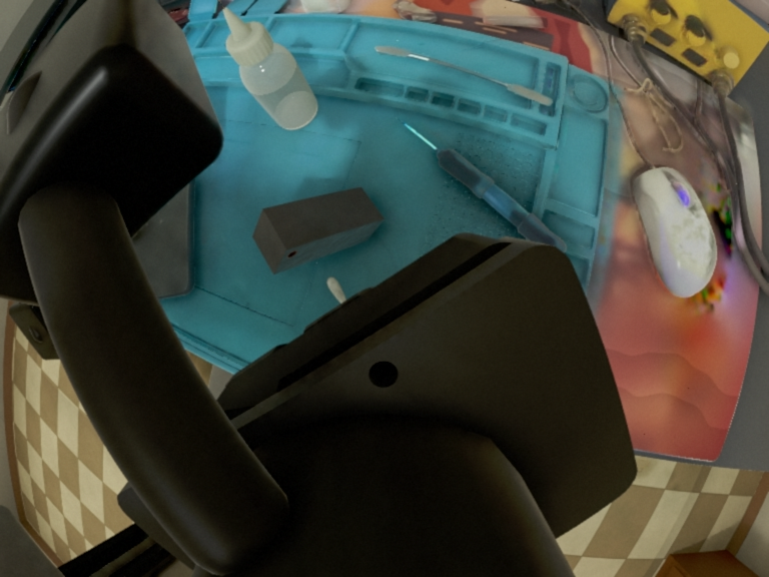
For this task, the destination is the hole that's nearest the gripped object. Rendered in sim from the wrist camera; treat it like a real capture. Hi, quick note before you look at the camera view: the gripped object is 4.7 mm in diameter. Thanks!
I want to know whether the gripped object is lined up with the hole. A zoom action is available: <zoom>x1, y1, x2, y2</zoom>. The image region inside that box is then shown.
<zoom>230, 180, 380, 330</zoom>
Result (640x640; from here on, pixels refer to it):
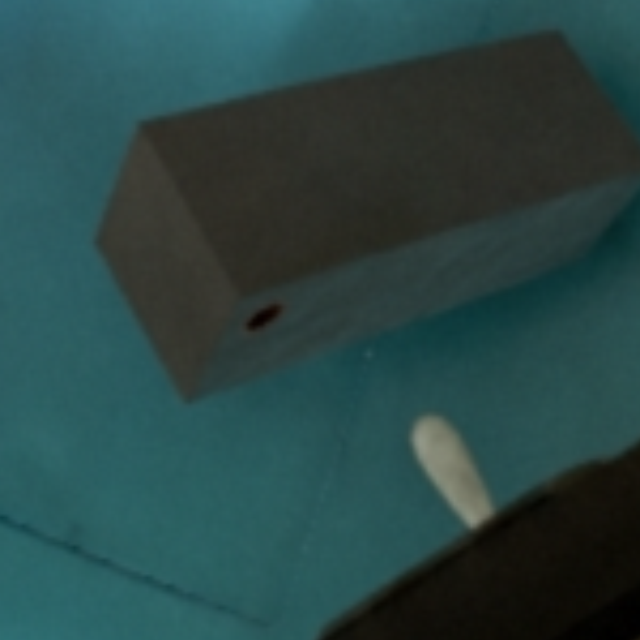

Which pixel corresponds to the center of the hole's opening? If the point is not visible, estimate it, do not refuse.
[264, 317]

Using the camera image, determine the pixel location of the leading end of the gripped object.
[421, 418]

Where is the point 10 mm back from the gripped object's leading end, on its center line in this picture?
[469, 498]

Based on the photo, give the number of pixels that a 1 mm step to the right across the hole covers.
8.5

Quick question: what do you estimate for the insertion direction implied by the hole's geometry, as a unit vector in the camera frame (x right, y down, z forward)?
[-0.55, -0.82, 0.14]

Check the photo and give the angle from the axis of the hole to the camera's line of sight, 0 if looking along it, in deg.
69 degrees

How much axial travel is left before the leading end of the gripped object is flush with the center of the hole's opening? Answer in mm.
24.0 mm

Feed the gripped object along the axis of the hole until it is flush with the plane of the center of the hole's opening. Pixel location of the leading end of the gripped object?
[309, 239]

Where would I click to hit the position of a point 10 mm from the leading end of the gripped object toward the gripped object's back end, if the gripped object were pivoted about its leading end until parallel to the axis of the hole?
[471, 496]

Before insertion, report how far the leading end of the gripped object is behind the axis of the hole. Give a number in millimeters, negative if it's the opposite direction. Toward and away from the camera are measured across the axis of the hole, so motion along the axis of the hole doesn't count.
-12.8

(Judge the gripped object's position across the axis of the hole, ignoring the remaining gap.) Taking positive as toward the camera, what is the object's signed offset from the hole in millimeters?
+12.8 mm

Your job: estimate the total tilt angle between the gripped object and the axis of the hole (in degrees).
2 degrees
